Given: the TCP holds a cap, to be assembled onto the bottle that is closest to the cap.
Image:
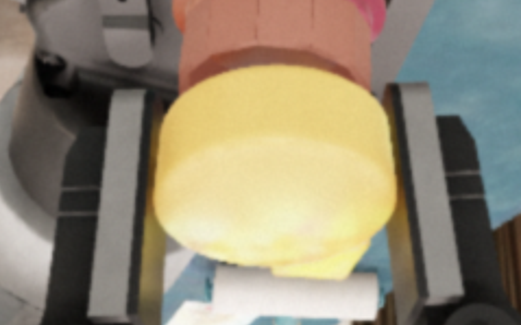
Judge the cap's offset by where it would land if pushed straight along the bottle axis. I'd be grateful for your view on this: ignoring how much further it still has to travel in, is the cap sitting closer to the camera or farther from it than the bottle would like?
farther
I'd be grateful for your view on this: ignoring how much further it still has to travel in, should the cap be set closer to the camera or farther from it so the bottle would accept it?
closer
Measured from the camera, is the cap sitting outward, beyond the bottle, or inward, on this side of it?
Outward
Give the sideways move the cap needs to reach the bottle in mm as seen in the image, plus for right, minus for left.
-1.1 mm
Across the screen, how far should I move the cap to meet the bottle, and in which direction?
1.1 mm to the left
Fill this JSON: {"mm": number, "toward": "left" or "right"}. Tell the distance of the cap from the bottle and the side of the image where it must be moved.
{"mm": 1.1, "toward": "left"}
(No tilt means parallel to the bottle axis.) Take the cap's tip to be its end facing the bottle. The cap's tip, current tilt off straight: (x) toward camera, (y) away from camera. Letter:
y
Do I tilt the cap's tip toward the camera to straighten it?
Yes.
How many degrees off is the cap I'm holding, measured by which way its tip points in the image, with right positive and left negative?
-4.5°
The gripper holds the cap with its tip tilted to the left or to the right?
The tip is tilted to the left.
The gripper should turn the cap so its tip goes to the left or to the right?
So the tip goes to the right.
